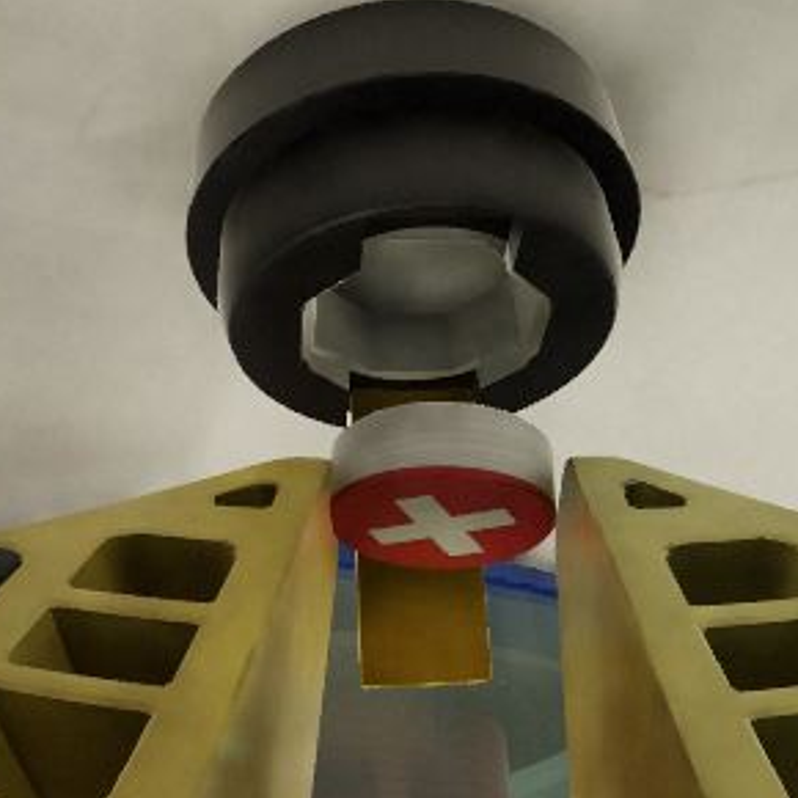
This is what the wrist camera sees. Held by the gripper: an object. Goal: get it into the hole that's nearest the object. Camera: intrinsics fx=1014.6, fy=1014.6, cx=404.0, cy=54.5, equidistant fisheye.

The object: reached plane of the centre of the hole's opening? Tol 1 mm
No
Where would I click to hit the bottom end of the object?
(442, 456)
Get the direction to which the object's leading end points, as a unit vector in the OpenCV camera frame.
[0.03, -0.62, 0.78]
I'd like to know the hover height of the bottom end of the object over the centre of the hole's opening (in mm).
12.9 mm
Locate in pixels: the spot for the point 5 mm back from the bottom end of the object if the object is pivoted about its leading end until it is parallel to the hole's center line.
(446, 500)
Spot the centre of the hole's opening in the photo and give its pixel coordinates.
(426, 326)
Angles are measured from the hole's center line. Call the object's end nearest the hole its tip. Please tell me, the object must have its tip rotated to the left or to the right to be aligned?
To the left.
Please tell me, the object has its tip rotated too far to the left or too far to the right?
Too far to the right.
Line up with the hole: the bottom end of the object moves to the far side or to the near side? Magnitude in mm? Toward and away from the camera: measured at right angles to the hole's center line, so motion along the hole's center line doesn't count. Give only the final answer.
Near side, 4.9 mm
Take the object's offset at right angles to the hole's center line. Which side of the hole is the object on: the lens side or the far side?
the far side
